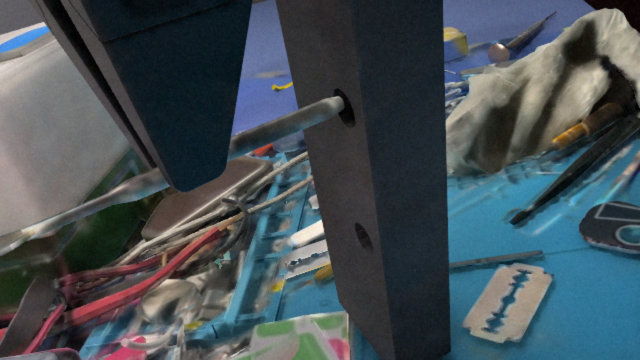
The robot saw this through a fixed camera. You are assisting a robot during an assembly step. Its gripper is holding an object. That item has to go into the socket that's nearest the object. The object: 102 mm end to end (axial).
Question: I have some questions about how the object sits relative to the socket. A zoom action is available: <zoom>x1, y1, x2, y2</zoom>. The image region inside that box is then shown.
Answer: <zoom>240, 10, 400, 170</zoom>
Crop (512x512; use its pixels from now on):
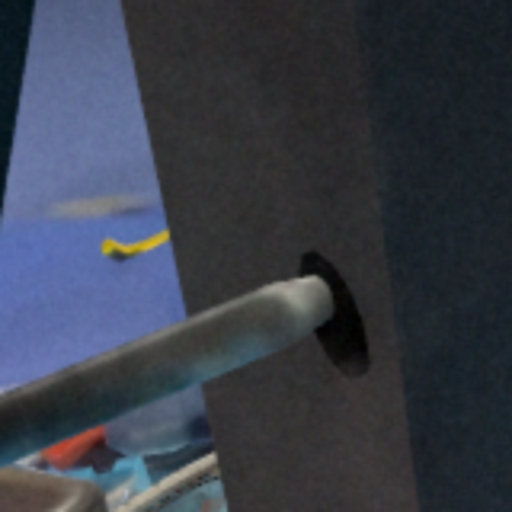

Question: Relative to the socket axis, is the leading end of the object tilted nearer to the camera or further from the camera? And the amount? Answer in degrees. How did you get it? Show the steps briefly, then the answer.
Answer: If it were straight, the object would be seen about 69° from end-on
It's seen about 57° from end-on
Its tail end leans 69 - 57 = 12° nearer to the camera, so its leading end points further from the camera
Answer: Further, 12 deg

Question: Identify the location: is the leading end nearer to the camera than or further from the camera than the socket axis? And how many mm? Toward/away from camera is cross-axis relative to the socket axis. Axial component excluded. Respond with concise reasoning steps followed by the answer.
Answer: Leading end at [319, 297], socket at [333, 316]
Gap along the axis ≈ 1.0 mm
Pushed straight in, it lands at [331, 292]
Its miss has a component of 7.2 px nearer to the camera
Scale that way ≈ 4.8 px/mm
Offset = 7.2 / 4.8 = 1.5 mm
Answer: Nearer, 1.5 mm

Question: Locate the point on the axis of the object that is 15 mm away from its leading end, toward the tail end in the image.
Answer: [155, 371]

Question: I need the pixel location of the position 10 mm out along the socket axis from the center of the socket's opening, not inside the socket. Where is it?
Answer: [216, 367]
